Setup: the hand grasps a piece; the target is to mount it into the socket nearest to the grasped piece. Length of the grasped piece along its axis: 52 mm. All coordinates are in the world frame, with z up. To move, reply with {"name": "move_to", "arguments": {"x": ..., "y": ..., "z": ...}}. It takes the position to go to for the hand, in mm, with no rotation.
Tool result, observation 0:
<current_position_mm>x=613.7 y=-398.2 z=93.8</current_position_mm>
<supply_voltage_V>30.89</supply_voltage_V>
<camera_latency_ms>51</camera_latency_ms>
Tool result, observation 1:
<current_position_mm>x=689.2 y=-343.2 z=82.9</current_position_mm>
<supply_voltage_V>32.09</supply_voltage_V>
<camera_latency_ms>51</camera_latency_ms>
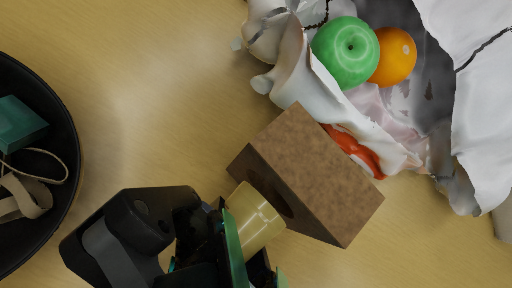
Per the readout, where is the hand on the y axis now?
-343.2 mm
